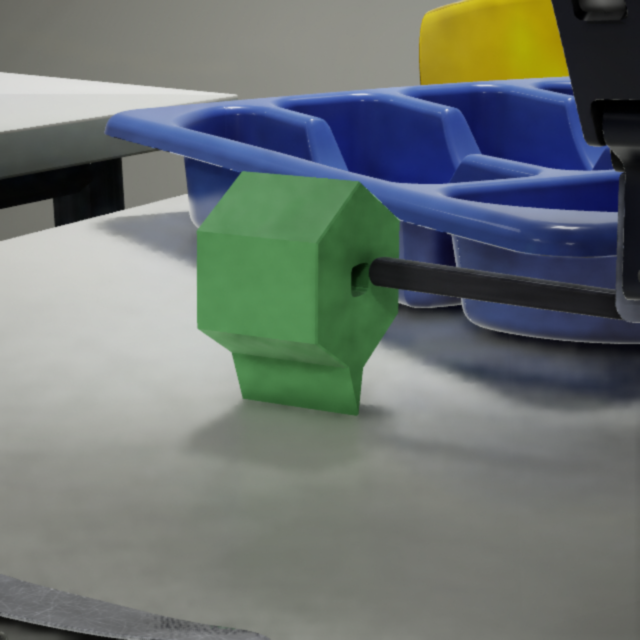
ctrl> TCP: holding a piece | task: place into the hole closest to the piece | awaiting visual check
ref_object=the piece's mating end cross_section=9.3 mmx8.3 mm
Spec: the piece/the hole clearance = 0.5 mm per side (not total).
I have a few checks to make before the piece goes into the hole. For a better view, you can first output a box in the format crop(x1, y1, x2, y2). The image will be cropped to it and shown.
crop(340, 170, 490, 320)
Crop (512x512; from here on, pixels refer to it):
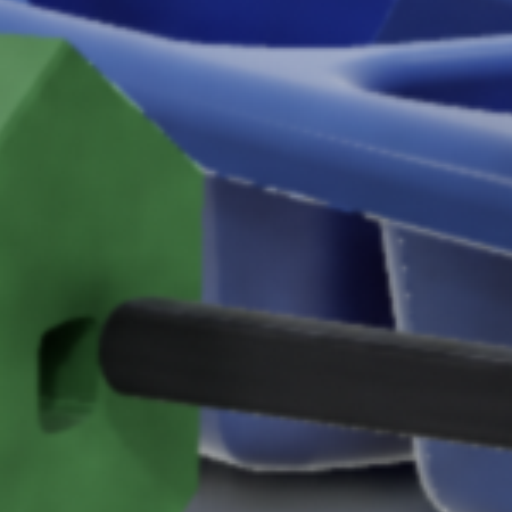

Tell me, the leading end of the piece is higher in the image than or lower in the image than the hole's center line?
Higher

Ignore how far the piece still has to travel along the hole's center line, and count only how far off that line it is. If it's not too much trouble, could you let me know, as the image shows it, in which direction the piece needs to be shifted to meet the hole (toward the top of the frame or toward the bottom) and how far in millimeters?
Toward the bottom of the frame, 3 mm

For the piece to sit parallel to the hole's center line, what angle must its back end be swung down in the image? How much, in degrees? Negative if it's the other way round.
-2

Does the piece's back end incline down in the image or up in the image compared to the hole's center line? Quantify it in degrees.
Down, 2°

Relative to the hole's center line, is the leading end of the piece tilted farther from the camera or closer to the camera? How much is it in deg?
Closer, 1°

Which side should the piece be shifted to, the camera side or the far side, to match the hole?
The camera side, 4 mm.

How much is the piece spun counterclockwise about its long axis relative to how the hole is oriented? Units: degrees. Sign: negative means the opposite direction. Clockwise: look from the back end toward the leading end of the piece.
-6

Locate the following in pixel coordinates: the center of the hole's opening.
x=68, y=375

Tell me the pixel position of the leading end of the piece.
x=116, y=341

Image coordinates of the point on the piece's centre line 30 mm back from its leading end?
x=443, y=391

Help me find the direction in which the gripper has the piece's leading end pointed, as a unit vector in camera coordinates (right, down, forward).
[-0.87, -0.15, 0.47]

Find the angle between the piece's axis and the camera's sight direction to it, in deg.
63°

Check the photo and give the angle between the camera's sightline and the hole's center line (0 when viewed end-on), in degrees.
62°

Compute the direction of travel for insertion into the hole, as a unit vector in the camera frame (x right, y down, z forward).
[-0.87, -0.11, 0.48]

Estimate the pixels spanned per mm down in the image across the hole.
12.1

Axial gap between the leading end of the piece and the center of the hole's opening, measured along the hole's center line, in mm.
2 mm

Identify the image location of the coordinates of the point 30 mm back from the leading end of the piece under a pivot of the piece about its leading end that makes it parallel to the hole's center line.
x=443, y=377

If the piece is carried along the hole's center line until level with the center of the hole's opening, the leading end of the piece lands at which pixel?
x=93, y=339

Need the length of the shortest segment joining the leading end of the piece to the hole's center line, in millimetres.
5 mm
